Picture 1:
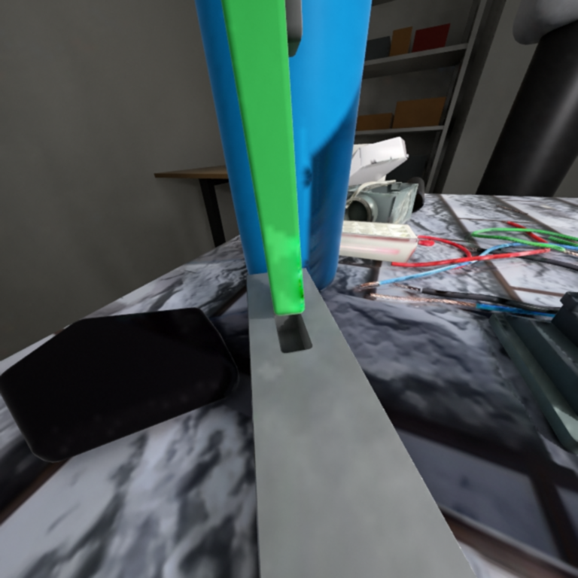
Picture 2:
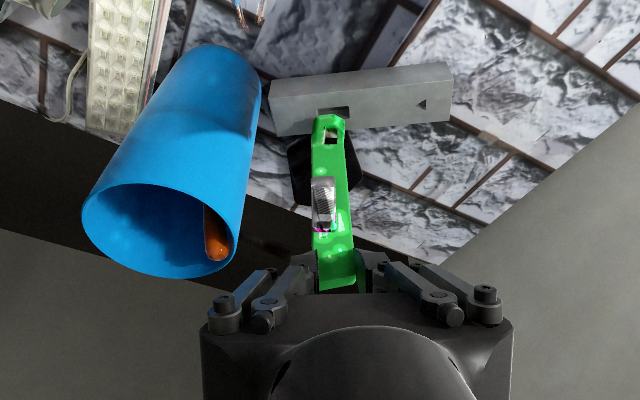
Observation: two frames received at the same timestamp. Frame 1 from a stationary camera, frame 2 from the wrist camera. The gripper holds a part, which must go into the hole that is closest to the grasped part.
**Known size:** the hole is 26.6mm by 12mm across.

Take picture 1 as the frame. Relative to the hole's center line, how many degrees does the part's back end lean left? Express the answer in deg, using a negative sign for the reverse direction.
3.3
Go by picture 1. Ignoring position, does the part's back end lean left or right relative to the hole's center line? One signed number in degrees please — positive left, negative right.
3.3
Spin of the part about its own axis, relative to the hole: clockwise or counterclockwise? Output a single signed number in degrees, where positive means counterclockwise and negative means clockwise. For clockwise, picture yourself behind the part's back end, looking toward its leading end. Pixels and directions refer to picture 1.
-6.5
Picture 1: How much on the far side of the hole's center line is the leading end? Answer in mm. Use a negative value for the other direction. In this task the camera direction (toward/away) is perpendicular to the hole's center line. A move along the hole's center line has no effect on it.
3.8
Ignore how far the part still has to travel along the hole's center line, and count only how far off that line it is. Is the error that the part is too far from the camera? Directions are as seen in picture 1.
Yes
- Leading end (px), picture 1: [289, 307]
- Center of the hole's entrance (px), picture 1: [290, 326]
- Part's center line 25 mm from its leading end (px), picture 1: [282, 252]
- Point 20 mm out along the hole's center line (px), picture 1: [289, 285]
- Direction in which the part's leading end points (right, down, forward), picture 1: [0.09, 0.82, 0.56]
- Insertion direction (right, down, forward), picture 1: [0.03, 0.83, 0.55]
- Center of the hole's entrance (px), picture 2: [332, 113]
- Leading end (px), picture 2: [328, 118]
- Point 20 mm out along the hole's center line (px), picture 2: [333, 128]
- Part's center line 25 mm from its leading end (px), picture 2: [328, 139]
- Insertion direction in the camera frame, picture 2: [0.02, -0.71, 0.71]
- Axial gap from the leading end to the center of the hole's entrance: 6.8 mm
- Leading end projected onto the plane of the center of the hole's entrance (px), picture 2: [328, 114]
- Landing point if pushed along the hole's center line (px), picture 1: [289, 320]
